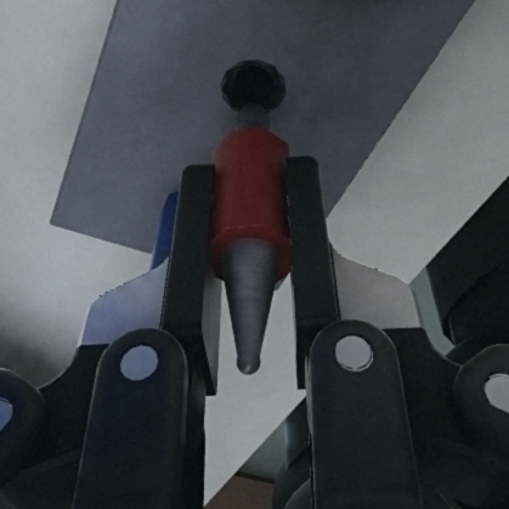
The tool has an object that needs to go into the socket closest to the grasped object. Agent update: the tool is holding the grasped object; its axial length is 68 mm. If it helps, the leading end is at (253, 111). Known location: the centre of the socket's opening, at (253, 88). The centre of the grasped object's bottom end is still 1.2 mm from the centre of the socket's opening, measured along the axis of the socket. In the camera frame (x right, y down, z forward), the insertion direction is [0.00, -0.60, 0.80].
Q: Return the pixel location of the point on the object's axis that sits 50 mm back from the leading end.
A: (250, 276)
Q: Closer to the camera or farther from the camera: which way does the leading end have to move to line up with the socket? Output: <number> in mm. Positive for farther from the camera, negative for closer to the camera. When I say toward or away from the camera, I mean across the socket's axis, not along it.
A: -5
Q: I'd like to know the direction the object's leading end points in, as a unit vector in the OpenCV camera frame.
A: [-0.01, -0.61, 0.79]
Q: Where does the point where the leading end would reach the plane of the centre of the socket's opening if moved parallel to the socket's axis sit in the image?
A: (253, 108)
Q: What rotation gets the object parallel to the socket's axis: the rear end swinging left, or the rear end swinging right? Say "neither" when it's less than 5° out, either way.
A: neither
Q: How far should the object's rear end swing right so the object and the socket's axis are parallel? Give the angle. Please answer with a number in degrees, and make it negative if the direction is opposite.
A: -0.7
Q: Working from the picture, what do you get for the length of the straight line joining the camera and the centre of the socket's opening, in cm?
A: 13.8 cm
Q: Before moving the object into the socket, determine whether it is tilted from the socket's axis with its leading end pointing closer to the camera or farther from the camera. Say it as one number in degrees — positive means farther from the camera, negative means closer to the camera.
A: -1.1
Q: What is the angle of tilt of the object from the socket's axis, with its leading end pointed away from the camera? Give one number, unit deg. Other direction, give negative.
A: -1.1
